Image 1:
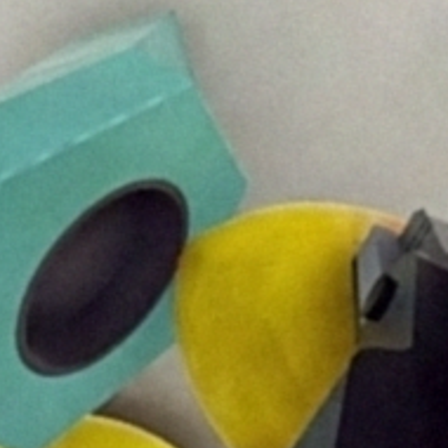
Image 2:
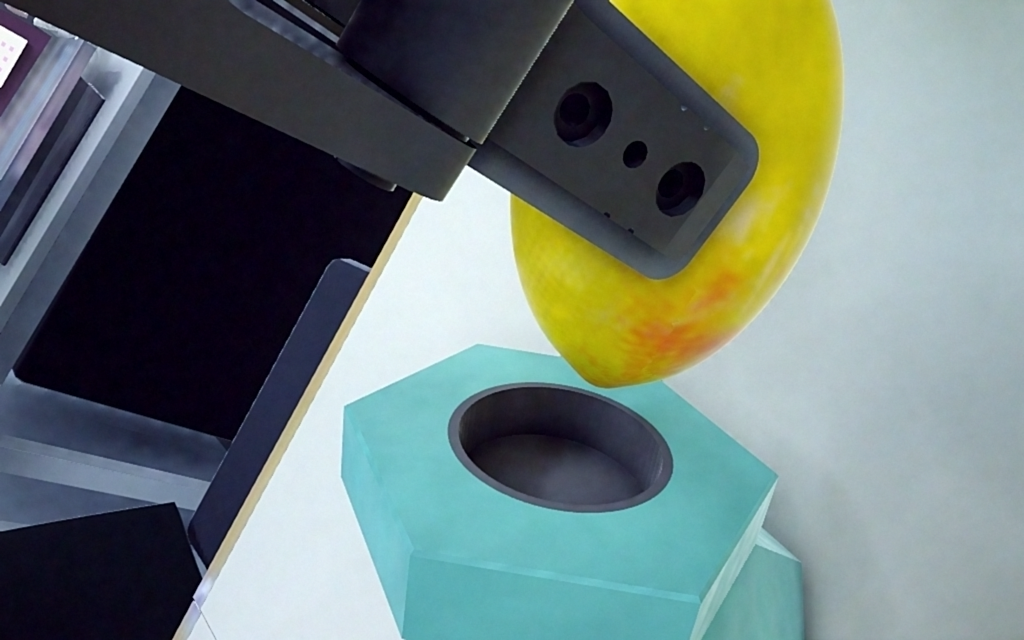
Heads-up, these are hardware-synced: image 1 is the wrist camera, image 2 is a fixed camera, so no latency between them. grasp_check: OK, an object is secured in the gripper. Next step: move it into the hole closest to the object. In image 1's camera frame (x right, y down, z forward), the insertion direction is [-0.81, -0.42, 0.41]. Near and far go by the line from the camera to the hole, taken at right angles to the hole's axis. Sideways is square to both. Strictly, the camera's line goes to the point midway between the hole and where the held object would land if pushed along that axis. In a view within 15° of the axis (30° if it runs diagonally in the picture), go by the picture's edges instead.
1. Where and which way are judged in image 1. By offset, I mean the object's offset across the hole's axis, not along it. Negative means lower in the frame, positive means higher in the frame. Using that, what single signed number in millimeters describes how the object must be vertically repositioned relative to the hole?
-11.9 mm

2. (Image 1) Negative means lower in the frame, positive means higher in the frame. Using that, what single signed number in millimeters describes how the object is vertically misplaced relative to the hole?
+11.9 mm

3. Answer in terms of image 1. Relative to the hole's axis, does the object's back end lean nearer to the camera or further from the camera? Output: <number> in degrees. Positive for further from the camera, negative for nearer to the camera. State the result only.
+5.6

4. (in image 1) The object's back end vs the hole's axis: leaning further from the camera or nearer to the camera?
further

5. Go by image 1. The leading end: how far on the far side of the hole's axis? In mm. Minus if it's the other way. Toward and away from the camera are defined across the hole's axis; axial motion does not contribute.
+7.3

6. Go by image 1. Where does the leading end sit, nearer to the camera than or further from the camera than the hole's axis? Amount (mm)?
further, 7.3 mm

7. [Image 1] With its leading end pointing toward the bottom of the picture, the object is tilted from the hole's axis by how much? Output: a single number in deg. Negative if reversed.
-0.4

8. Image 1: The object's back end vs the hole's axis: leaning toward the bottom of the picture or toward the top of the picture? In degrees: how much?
down, 0.4°

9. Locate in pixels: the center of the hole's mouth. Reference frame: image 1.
(111, 277)

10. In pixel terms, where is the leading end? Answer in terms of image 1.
(187, 247)

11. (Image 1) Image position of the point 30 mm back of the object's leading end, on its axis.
(318, 335)

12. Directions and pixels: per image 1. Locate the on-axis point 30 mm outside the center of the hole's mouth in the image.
(239, 369)

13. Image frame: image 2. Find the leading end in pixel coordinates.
(597, 384)

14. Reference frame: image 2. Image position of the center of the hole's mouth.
(560, 437)

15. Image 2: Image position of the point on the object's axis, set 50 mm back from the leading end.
(684, 116)

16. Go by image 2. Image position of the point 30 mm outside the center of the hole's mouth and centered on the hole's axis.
(590, 276)

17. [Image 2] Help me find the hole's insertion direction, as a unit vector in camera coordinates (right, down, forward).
[-0.13, 0.91, 0.39]

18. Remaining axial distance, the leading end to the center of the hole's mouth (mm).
4.9 mm

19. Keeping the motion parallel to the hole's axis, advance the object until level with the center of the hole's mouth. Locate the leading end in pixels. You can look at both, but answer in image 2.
(592, 407)

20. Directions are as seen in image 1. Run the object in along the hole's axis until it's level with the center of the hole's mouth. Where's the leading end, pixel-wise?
(168, 234)

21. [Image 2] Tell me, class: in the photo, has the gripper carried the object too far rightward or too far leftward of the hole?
It has carried it too far rightward.

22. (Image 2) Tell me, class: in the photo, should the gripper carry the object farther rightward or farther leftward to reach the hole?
It should carry it farther leftward.

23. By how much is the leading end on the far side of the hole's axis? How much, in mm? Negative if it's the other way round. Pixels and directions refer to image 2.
+13.2

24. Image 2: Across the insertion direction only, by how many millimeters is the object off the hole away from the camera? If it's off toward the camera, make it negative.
+13.2 mm
